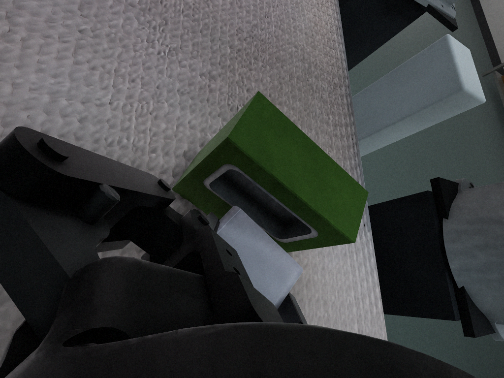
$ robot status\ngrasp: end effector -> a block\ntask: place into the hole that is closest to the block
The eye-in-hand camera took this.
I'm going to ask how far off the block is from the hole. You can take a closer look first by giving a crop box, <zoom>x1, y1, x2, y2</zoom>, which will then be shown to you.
<zoom>150, 140, 360, 350</zoom>
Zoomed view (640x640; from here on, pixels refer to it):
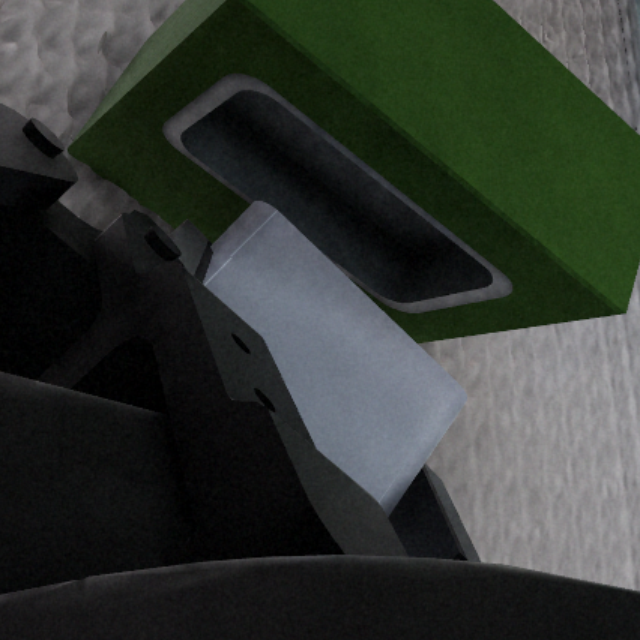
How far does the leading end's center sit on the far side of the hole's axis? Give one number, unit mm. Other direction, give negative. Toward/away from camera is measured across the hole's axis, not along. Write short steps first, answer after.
Leading end at (339, 312), hole at (333, 209)
Gap along the axis ≈ 9.1 mm
Pushed straight in, it lands at (359, 270)
Its miss has a component of 44.0 px further from the camera
Scale that way ≈ 2.53 px/mm
Offset = 44.0 / 2.53 = 17.4 mm
Answer: +17.4
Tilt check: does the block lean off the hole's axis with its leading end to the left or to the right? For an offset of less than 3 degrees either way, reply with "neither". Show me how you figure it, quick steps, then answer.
Leading end at (339, 312)
10 mm back along its center line: (305, 354)
If it were straight, that would be at (316, 362)
The difference has a component of 13.7 px to the left
At about 5.82 px/mm, that's 13.7 / 5.82 = 2.4 mm
Its tail end leans asin(2.4 / 10) = 14° that way, so its leading end points to the right
Answer: Right
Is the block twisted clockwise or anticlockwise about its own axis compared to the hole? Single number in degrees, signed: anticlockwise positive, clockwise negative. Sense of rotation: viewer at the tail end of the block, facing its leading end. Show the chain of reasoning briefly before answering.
Across its leading end, its midline runs from (239, 217) to (439, 408)
Matched to the hole, that would run from (249, 211) to (425, 409)
So it's rolled about 12° anticlockwise
Answer: +12
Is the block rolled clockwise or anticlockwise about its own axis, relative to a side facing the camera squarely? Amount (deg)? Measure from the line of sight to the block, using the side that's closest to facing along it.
9 degrees clockwise
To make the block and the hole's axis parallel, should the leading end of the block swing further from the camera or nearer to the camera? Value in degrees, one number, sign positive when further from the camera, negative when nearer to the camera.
-1
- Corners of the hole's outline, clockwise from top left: (171, 139), (252, 81), (505, 283), (394, 306)
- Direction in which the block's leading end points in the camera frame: [0.61, -0.63, 0.49]
